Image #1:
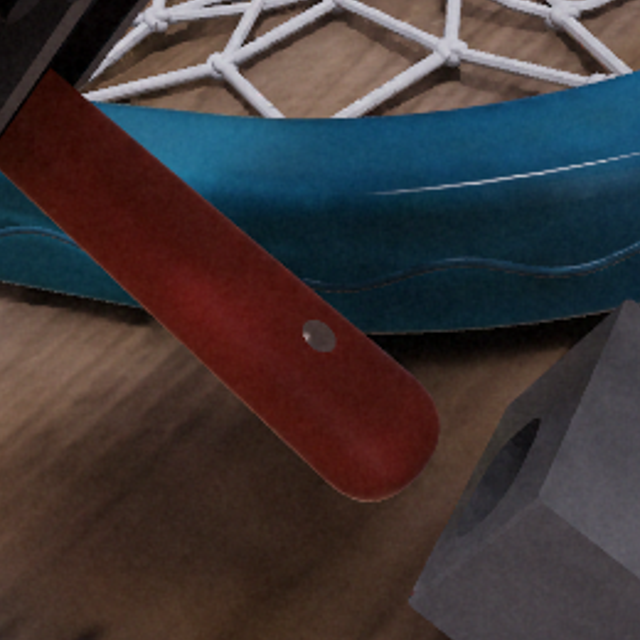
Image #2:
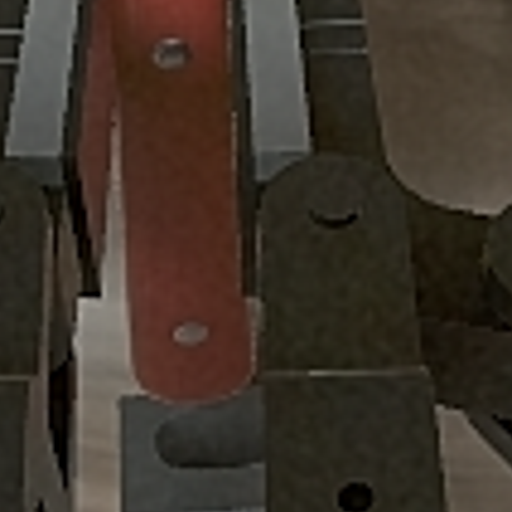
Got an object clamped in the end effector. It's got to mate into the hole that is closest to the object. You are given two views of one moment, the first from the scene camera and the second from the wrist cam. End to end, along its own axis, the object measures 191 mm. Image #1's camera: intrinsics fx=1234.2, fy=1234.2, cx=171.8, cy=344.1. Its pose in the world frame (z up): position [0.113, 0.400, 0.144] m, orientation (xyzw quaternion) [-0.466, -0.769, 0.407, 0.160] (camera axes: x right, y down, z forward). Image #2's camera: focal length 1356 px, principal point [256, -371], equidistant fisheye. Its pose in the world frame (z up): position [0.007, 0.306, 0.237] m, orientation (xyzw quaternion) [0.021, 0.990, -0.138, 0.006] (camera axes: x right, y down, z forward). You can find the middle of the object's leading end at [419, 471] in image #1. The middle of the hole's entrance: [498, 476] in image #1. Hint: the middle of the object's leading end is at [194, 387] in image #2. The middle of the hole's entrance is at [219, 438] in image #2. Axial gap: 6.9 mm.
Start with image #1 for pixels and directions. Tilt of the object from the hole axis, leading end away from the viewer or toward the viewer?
away
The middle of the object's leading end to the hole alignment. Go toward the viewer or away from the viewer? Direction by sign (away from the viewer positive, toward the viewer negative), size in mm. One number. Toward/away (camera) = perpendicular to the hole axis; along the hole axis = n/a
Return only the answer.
-1.0
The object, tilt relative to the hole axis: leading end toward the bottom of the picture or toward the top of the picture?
down
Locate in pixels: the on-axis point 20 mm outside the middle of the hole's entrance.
[355, 364]
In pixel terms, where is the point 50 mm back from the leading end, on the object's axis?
[90, 171]
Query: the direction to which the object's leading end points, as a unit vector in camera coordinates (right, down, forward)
[0.74, 0.68, -0.02]
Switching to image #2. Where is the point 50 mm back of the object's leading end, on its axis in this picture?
[177, 138]
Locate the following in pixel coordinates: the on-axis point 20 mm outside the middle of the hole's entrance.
[210, 347]
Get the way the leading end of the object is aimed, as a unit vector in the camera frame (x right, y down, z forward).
[0.01, 0.93, 0.37]
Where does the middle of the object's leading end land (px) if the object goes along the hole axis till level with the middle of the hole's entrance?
[198, 417]
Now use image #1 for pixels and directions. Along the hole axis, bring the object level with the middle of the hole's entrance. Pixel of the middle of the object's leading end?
[468, 510]
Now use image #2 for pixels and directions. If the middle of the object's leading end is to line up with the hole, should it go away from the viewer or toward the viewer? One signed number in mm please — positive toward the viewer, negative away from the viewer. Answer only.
4.4
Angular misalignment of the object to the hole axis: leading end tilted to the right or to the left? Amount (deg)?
left, 1°
